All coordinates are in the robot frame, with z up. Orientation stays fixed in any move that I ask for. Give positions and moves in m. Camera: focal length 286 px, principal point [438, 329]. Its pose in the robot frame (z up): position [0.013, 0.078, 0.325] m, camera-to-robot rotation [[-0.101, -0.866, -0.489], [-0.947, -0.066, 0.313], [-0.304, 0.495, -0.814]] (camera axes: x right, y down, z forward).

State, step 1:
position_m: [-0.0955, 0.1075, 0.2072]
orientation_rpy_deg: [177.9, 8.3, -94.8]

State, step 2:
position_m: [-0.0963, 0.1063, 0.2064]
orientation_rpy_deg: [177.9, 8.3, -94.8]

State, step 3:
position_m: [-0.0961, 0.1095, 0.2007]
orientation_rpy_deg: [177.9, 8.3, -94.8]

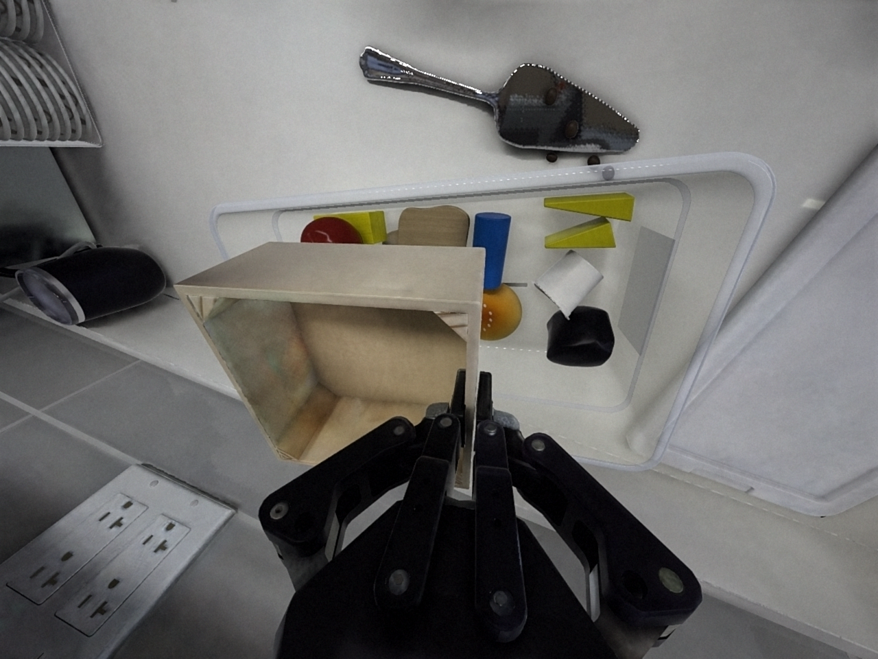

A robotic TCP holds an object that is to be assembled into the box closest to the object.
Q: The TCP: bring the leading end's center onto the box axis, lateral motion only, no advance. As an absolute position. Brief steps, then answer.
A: Now at [-0.0961, 0.1095, 0.2007]
Move by [-0.0090, -0.0229, 0.0000]
x: -0.0961 - 0.0090 = -0.1051
y: 0.1095 - 0.0229 = 0.0866
z: 0.2007 + 0.0000 = 0.2007
Final answer: [-0.1051, 0.0866, 0.2007]

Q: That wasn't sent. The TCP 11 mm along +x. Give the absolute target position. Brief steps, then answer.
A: Now at [-0.0961, 0.1095, 0.2007]
Move by [0.0110, 0.0000, 0.0000]
x: -0.0961 + 0.0110 = -0.0851
y: 0.1095 + 0.0000 = 0.1095
z: 0.2007 + 0.0000 = 0.2007
Final answer: [-0.0851, 0.1095, 0.2007]

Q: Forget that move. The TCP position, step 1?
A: [-0.0955, 0.1075, 0.2072]
